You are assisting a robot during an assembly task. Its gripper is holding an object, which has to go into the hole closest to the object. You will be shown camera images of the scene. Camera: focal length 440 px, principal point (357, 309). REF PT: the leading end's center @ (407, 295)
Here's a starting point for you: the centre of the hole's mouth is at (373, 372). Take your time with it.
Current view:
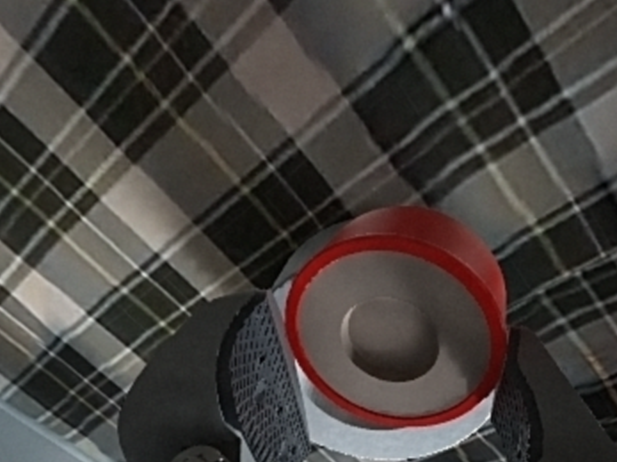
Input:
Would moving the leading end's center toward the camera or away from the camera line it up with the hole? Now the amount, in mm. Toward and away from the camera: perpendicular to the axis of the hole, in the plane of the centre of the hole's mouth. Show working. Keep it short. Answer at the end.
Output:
Leading end at (407, 295), hole at (373, 372)
Gap along the axis ≈ 4.4 mm
Pushed straight in, it lands at (408, 288)
Its miss has a component of 87.7 px toward the camera
Scale that way ≈ 2.69 px/mm
Offset = 87.7 / 2.69 = 32.6 mm
Final answer: away, 32.6 mm

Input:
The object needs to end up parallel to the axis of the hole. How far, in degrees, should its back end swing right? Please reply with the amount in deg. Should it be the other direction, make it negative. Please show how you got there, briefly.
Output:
Leading end at (407, 295)
20 mm back along its center line: (392, 333)
If it were straight, that would be at (405, 335)
The difference has a component of 13.4 px left
At about 4.17 px/mm, that's 13.4 / 4.17 = 3.2 mm
Its back end leans asin(3.2 / 20) = 9° that way, so its leading end points right
Final answer: +9

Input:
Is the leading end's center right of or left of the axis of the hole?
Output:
right
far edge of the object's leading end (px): (398, 367)
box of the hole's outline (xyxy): [295, 303, 456, 430]
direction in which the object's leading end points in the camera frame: [0.28, -0.48, 0.83]
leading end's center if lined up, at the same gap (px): (372, 381)
